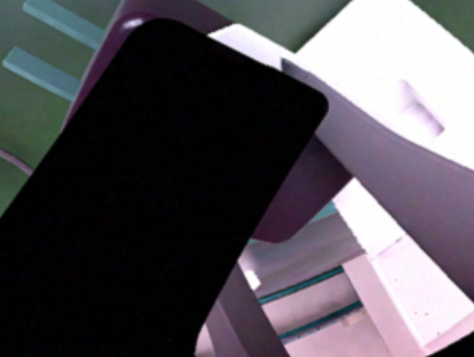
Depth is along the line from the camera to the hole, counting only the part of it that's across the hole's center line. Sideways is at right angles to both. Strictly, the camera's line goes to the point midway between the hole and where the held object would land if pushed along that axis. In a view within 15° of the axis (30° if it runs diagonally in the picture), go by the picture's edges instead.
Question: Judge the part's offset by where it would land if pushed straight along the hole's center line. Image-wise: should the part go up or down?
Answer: Up

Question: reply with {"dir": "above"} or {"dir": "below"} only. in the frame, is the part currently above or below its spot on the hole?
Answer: {"dir": "below"}

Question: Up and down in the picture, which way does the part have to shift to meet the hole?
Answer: Up

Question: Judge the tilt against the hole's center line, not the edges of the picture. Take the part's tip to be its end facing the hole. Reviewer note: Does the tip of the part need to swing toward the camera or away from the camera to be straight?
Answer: The tip needs to swing 19.8° away from the camera.
